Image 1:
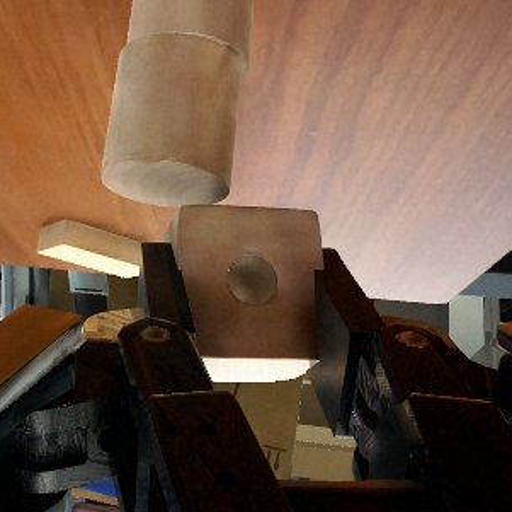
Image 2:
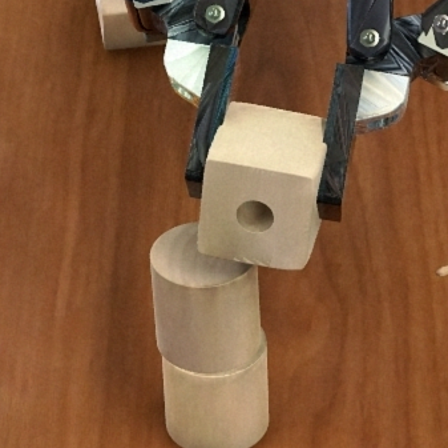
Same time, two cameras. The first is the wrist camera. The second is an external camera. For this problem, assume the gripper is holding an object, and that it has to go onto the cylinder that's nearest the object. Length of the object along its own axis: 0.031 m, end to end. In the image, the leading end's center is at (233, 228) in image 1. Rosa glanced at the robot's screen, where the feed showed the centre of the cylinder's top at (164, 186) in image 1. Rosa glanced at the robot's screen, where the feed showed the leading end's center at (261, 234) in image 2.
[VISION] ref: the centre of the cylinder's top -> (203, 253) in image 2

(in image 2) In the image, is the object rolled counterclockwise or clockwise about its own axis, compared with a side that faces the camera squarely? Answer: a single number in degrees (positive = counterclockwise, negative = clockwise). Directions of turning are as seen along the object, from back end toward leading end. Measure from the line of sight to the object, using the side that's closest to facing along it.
-8

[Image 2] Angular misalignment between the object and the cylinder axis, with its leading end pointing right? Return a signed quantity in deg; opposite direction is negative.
-6

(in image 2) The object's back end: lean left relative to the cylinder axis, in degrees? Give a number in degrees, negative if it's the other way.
-6

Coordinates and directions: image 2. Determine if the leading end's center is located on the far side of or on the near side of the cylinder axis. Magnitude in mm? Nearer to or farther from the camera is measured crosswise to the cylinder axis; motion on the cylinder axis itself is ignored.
2.7 mm to the near side

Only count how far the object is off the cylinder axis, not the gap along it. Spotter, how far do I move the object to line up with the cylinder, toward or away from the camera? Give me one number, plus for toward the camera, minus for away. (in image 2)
-2.7 mm

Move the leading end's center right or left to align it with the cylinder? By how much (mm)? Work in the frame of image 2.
15.5 mm left

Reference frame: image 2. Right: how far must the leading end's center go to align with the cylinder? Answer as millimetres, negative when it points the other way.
-15.5

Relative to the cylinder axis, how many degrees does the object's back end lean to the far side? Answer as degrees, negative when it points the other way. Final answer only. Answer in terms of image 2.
1

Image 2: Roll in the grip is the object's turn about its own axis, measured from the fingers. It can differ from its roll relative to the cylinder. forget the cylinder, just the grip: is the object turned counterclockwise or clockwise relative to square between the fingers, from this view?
clockwise
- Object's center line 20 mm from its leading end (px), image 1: (236, 320)
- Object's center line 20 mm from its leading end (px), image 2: (267, 172)
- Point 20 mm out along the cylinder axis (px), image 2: (200, 193)
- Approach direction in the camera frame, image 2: [0.06, 0.79, 0.60]
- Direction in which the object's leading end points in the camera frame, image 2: [-0.05, 0.81, 0.59]
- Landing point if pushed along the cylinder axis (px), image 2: (261, 257)
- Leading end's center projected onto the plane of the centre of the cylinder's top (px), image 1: (236, 195)

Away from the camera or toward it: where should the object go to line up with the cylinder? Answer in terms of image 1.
Toward it

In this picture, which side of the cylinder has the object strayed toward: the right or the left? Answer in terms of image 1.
It has strayed toward the right.

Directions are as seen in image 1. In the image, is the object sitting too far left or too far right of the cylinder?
Right
